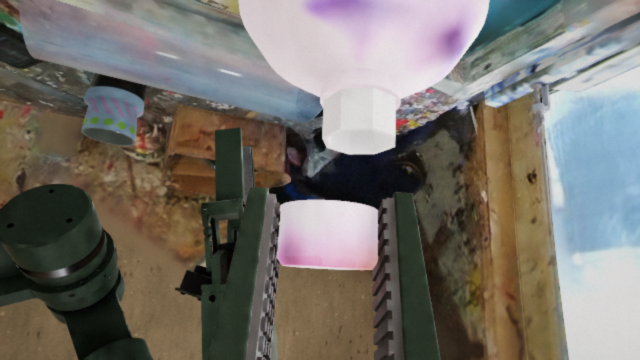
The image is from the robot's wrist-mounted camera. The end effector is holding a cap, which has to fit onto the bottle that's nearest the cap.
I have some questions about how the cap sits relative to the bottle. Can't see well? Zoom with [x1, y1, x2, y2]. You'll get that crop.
[210, 80, 440, 310]
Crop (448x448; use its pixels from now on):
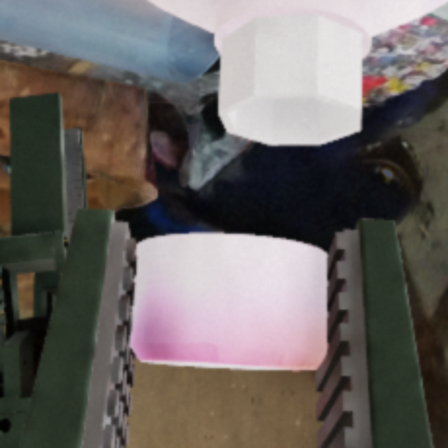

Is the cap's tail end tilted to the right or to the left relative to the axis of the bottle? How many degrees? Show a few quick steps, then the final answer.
Leading end at [231, 253]
10 mm back along its center line: [229, 322]
If it were straight, that would be at [228, 322]
The difference has a component of 0.3 px to the right
At about 7.09 px/mm, that's 0.3 / 7.09 = 0.0 mm
Its tail end leans asin(0.0 / 10) = 0° that way
Answer: 0 deg

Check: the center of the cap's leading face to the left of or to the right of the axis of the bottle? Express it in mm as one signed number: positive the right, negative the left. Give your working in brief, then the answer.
Leading end at [231, 253], bottle at [290, 121]
Gap along the axis ≈ 20.7 mm
Pushed straight on, it lands at [238, 118]
Its miss has a component of 52.3 px to the left
Scale that way ≈ 6.59 px/mm
Offset = 52.3 / 6.59 = 7.9 mm
Answer: -7.9

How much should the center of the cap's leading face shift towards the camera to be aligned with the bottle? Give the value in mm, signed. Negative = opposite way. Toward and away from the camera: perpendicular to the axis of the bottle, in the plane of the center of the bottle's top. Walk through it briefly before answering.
Leading end at [231, 253], bottle at [290, 121]
Gap along the axis ≈ 20.7 mm
Pushed straight on, it lands at [238, 118]
Its miss has a component of 1.3 px nearer to the camera
Scale that way ≈ 2.4 px/mm
Offset = 1.3 / 2.4 = 0.5 mm
Answer: -0.5

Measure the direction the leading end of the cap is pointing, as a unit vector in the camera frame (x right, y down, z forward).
[0.05, -0.96, 0.26]

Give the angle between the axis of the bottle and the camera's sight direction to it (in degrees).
69 deg

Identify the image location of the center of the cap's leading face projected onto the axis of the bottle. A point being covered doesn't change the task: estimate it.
[286, 255]

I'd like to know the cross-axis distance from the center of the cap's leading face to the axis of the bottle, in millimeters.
8.0 mm
